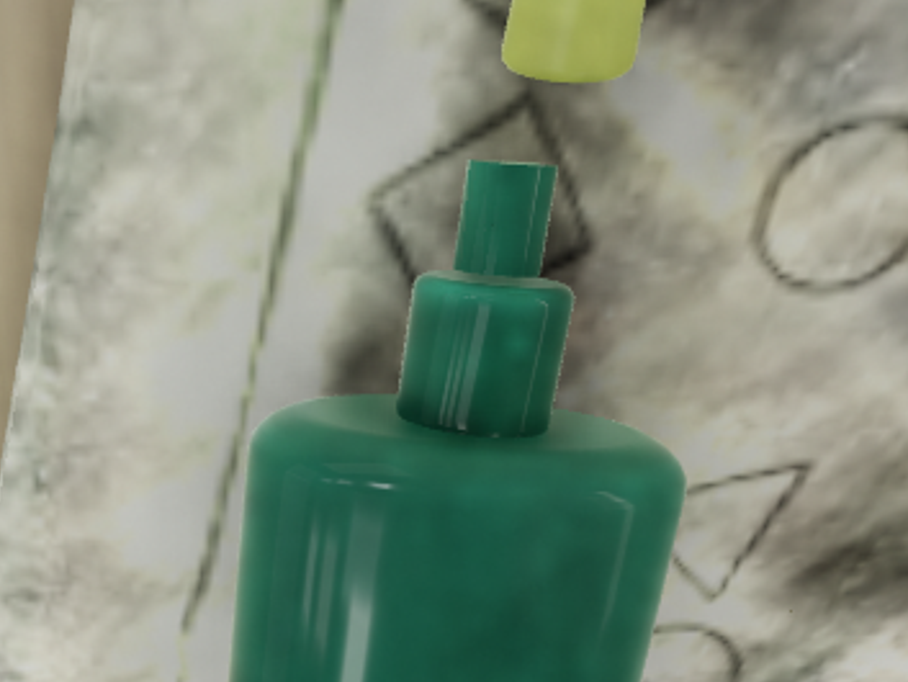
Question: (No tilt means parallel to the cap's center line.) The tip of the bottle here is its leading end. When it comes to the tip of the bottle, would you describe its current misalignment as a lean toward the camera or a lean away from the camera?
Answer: Away
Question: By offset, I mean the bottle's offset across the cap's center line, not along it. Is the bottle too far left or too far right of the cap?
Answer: left
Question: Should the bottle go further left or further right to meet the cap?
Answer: right
